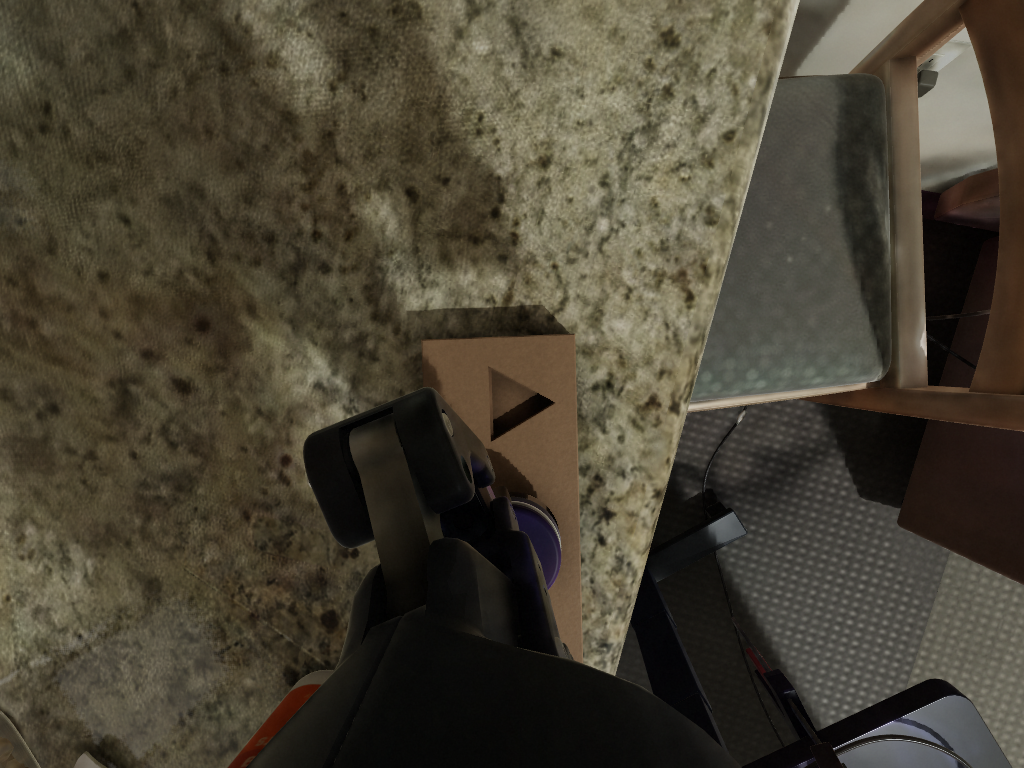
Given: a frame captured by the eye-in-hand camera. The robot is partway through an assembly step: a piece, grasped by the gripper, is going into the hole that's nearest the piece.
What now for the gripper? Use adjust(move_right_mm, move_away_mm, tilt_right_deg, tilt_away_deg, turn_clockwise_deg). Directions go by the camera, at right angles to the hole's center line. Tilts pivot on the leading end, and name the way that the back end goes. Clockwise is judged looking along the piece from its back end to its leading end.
adjust(-0.3, 2.9, 0, 1, 0)
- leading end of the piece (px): [514, 542]
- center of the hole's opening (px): [515, 535]
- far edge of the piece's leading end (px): [503, 586]
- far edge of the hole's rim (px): [505, 576]
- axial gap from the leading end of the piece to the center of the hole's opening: 14 mm
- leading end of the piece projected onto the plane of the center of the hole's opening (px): [517, 529]
